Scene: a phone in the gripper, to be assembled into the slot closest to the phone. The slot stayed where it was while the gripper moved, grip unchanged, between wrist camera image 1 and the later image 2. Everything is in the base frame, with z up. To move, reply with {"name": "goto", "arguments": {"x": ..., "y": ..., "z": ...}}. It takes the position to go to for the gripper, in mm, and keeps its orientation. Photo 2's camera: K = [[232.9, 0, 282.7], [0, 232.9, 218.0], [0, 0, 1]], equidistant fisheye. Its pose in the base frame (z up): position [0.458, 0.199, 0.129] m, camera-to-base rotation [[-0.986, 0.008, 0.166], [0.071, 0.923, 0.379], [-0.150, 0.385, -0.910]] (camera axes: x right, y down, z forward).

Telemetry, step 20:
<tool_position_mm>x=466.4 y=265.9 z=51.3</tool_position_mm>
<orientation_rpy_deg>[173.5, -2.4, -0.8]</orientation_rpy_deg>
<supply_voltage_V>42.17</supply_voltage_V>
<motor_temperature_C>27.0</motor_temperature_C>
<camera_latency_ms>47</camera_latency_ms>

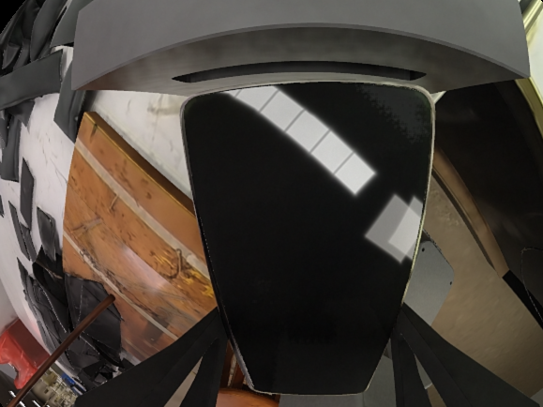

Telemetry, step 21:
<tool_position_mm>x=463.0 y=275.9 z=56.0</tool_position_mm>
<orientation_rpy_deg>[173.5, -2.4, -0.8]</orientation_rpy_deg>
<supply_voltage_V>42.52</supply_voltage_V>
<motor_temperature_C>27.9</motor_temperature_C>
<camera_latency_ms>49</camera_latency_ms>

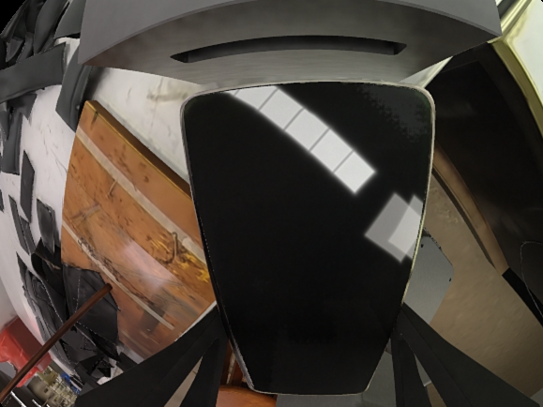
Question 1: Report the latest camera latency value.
49 ms

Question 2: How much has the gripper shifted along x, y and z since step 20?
x=-3.4 y=10.0 z=4.7
